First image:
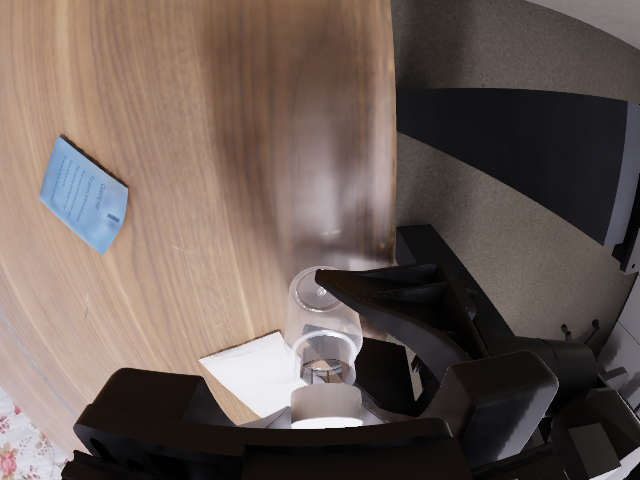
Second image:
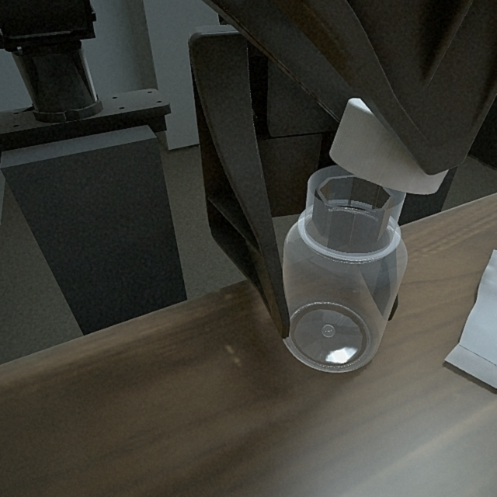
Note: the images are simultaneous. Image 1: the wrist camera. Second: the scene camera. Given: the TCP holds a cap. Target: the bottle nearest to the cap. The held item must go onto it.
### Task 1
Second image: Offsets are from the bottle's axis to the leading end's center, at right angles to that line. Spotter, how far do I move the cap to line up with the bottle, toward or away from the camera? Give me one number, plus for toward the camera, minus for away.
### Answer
+7 mm
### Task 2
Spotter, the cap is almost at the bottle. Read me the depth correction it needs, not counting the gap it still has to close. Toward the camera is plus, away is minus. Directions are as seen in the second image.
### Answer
+7 mm
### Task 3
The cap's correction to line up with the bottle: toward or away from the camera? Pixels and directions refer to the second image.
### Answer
Toward
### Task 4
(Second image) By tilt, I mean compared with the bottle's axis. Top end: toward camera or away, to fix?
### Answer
toward
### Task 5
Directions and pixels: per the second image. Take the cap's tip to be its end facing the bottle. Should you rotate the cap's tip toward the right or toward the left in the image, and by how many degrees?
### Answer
Toward the right, 11°
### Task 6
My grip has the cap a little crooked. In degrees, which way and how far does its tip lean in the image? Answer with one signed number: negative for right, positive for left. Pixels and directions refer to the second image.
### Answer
11°
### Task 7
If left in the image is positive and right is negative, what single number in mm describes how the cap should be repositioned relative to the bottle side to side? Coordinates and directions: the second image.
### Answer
+7 mm
